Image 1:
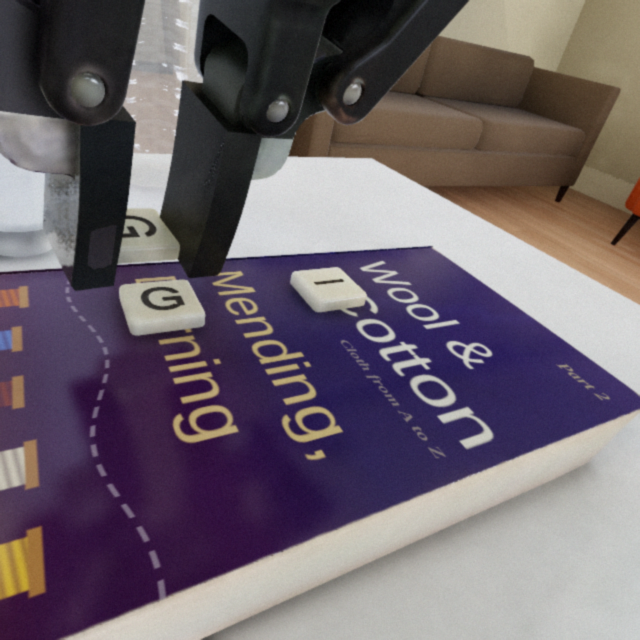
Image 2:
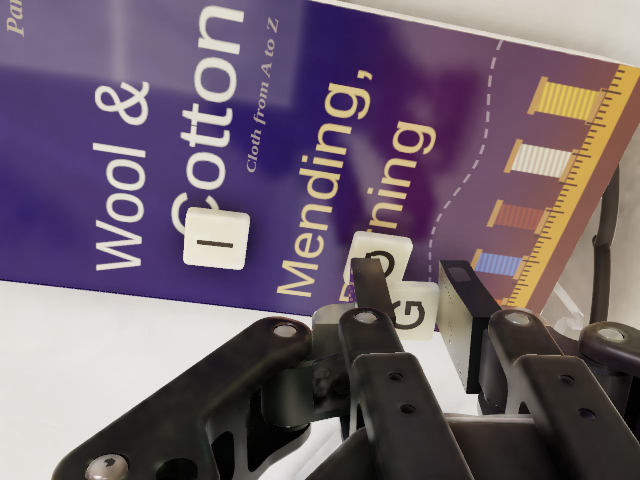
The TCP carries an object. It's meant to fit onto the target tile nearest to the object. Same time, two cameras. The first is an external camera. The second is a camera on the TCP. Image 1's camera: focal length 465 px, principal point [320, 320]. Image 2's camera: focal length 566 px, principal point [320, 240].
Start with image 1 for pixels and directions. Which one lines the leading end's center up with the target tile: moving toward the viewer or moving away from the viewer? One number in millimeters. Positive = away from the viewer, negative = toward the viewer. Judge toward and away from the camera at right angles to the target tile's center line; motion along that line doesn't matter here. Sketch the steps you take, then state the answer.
Image 1: leading end at [130, 241], target tile at [161, 298]
Image 2: leading end at [403, 307], target tile at [378, 265]
Let g be the gap along the axis, d the offset away from image 1's camera, and s the offset to the right in image 1
s ≈ -7.5 mm
In image 1 it looks 14.3 mm out along the axis: 0.84 g + 0.54 d + 0.02 s = 14.3
In image 2 it looks 4.0 mm across the axis (right is positive): -0.61 d - 0.79 s = 4.0
Solving: g = 15.2 mm, d = 3.2 mm
So: -3.2

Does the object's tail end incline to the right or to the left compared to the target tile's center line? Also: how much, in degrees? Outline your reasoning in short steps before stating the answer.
Leading end at [130, 241]
10 mm back along its center line: [133, 205]
If it were straight, that would be at [128, 203]
The difference has a component of 4.8 px to the right
At about 4.48 px/mm, that's 4.8 / 4.48 = 1.1 mm
Its tail end leans asin(1.1 / 10) = 6° that way, so its leading end points to the left
So: 6° right

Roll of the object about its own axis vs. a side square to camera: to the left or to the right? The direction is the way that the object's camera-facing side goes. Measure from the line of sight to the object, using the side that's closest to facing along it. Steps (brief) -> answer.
Across its leading end, its midline runs from [89, 242] to [167, 239]
Square to the camera, that would run from [87, 235] to [169, 246]
So it's rolled about 20° to the right
So: Right

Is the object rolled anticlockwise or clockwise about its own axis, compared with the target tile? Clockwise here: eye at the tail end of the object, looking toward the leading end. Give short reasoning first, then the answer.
Across its leading end, its midline runs from [89, 242] to [167, 239]
Matched to the target tile, that would run from [87, 239] to [168, 242]
So it's rolled about 8° anticlockwise
So: Anticlockwise

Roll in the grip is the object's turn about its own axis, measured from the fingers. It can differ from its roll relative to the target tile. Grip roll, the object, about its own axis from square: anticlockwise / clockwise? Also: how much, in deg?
2° clockwise

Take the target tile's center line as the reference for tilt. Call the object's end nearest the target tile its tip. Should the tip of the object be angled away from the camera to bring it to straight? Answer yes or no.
no

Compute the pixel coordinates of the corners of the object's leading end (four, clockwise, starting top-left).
[78, 222], [154, 220], [181, 260], [100, 265]

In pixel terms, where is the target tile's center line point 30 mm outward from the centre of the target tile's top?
[161, 191]

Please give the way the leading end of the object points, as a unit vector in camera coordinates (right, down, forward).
[-0.31, 0.76, 0.57]

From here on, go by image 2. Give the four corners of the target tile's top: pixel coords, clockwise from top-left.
[356, 236], [415, 244], [398, 292], [343, 285]

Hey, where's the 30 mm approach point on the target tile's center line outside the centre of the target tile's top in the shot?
[395, 325]

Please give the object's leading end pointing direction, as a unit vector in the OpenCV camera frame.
[0.00, -0.42, 0.91]

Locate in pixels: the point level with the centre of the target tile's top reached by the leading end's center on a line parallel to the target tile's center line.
[394, 278]

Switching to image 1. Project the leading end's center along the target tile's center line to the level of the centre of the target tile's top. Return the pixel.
[132, 292]

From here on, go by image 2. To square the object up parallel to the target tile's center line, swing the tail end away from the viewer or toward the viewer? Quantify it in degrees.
8° away

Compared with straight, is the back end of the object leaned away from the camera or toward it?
Toward the camera
